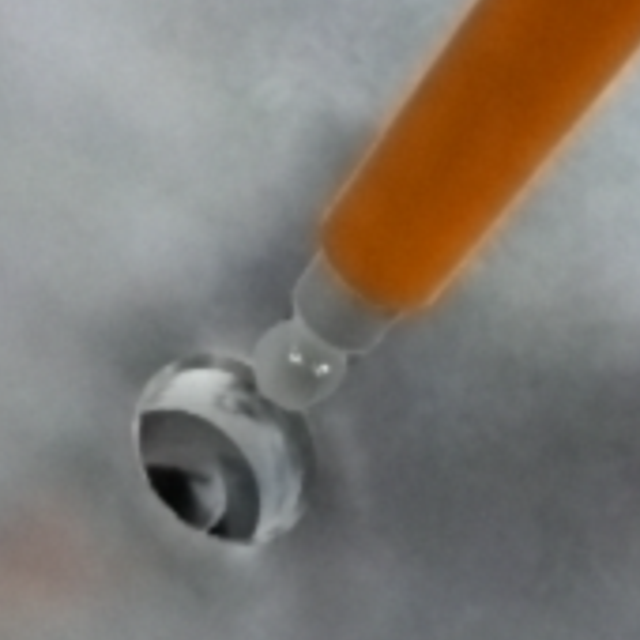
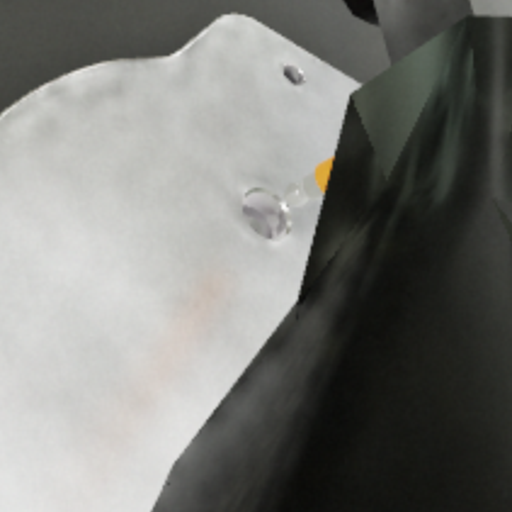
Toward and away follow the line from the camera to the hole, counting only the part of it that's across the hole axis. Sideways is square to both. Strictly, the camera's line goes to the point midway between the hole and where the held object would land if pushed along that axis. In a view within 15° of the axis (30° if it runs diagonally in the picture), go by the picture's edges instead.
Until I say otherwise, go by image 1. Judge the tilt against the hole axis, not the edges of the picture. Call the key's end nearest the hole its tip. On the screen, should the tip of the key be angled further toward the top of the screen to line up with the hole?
Yes
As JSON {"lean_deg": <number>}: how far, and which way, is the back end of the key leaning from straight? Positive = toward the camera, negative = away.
{"lean_deg": -9}
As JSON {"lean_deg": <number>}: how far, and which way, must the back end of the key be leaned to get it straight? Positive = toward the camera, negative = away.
{"lean_deg": 9}
